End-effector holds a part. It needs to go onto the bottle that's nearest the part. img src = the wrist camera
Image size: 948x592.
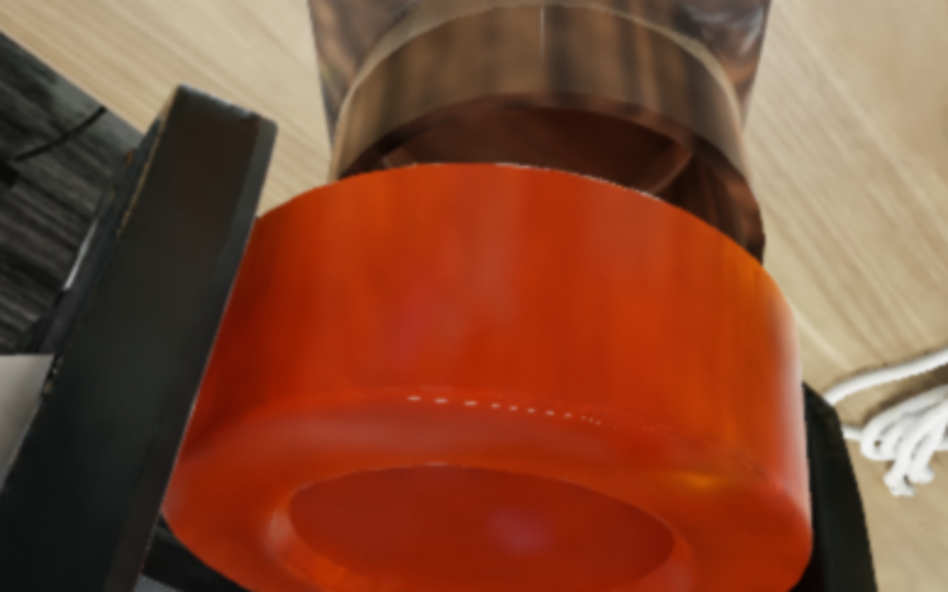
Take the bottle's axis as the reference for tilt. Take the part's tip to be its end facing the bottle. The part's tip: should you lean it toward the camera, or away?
away
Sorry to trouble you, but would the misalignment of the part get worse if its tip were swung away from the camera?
No
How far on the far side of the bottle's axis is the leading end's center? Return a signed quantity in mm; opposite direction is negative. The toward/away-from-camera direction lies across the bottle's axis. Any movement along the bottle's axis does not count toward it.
-0.5
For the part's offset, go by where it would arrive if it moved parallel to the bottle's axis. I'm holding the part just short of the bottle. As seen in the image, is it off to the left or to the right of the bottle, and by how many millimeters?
To the left, 3.1 mm
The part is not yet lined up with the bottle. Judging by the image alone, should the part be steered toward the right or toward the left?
Toward the right
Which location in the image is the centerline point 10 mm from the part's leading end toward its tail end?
(486, 474)
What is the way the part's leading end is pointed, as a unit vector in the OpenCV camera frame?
[0.08, -0.80, 0.59]
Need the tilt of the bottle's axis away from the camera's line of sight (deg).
47
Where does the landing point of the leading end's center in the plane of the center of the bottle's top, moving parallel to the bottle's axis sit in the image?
(501, 265)
